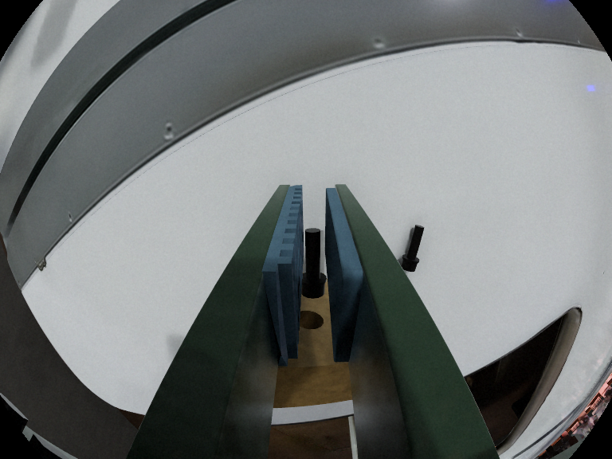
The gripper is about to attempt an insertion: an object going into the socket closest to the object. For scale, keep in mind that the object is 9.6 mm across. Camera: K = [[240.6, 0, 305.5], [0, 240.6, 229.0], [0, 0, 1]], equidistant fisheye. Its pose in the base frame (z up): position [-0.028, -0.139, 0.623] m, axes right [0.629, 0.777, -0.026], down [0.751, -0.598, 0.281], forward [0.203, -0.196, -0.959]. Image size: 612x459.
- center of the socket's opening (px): (308, 319)
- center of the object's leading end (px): (312, 292)
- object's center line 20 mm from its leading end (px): (312, 239)
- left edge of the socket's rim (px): (293, 316)
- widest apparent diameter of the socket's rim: 30 px
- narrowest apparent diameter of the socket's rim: 18 px
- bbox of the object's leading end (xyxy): [301, 286, 324, 298]
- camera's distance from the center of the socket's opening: 9.0 cm
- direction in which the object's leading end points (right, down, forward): [0.01, 0.96, 0.28]
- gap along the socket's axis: 10.4 mm
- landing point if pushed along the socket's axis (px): (308, 315)
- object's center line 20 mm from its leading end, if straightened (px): (322, 239)
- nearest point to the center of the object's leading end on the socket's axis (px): (313, 296)
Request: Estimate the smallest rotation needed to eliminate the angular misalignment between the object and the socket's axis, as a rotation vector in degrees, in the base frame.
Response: [0, 0, -9]
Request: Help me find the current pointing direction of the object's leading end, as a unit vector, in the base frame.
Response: [0.79, -0.62, 0.00]
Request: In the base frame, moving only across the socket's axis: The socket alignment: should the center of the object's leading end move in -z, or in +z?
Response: +z
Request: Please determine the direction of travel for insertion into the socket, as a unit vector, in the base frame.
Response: [0.68, -0.73, 0.00]
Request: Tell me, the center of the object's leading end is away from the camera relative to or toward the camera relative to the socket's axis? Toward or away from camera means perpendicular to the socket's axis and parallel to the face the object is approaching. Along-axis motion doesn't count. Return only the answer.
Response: away
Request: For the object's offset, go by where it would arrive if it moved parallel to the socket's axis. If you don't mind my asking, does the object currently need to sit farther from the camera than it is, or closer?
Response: closer
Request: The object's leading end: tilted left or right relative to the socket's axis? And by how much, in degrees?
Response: right, 9 degrees
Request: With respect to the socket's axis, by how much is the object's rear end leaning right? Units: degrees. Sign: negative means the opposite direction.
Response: -9
